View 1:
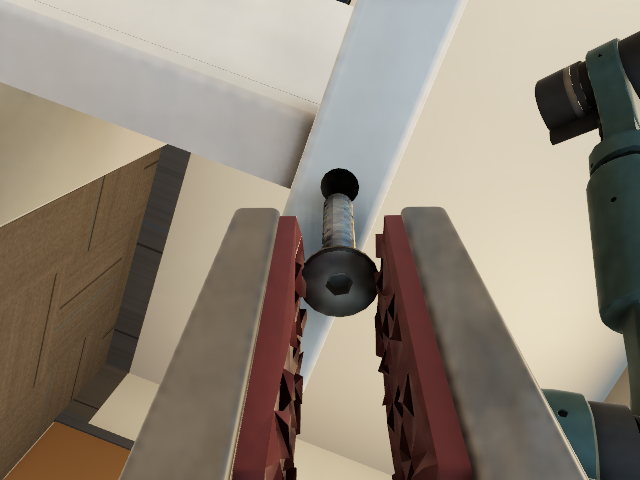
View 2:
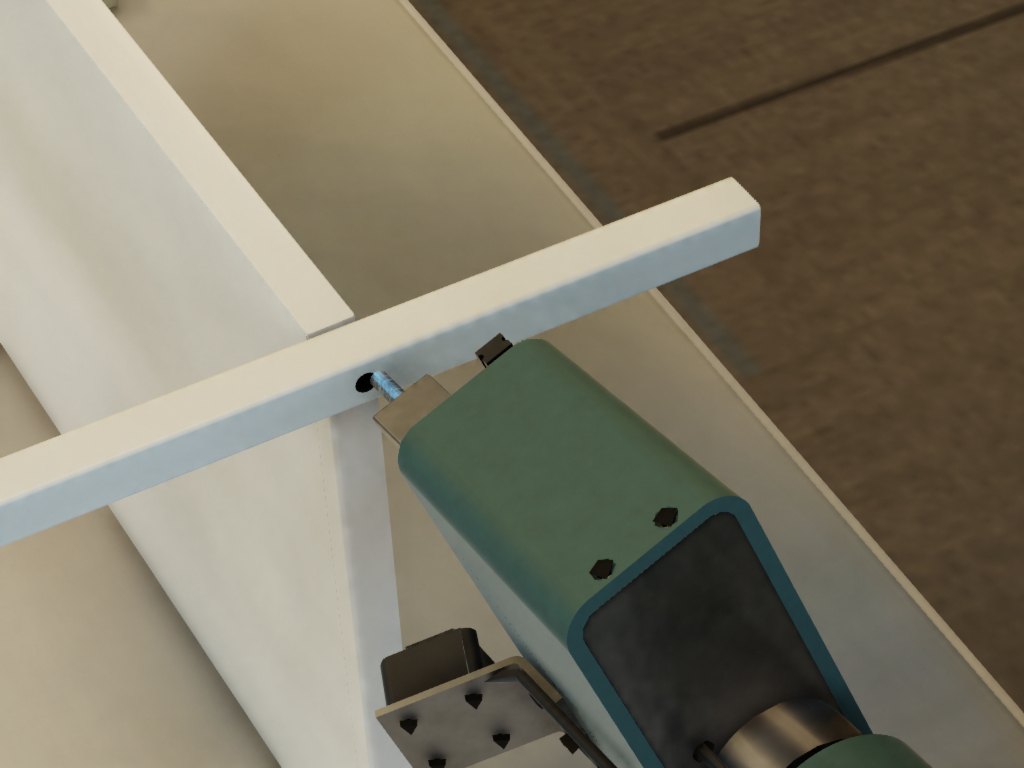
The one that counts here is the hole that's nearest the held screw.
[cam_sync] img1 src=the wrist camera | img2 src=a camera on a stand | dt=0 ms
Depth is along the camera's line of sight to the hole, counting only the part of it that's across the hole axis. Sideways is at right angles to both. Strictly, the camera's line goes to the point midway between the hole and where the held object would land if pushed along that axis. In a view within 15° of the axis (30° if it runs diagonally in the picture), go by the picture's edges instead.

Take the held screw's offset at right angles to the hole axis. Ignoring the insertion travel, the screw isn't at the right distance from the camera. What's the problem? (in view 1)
It's too far from the camera.
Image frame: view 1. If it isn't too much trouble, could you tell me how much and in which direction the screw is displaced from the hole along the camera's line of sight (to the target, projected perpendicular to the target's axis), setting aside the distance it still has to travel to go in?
2.9 mm away from the camera
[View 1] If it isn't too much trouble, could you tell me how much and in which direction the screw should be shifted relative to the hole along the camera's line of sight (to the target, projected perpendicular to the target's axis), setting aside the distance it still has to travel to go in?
2.9 mm toward the camera
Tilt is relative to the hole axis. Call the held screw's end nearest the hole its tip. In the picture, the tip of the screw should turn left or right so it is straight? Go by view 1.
right
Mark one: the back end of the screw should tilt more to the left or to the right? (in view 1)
left
